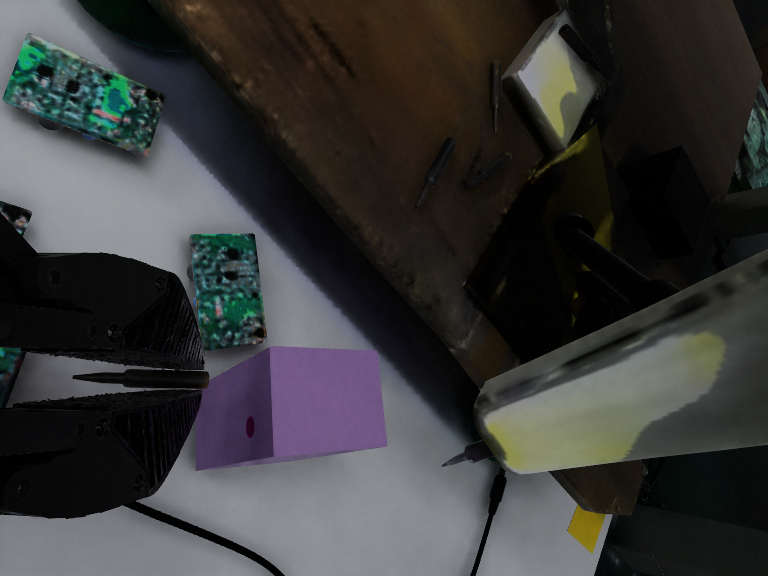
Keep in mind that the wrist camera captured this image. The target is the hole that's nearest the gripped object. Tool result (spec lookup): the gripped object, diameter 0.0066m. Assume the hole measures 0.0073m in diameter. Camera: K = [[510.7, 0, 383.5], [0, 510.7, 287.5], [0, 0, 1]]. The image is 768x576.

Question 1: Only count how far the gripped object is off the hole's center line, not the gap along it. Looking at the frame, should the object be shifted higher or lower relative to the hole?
Lower

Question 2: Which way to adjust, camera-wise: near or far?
Near.

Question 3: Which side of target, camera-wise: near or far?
Far.

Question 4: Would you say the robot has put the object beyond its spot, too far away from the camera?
Yes
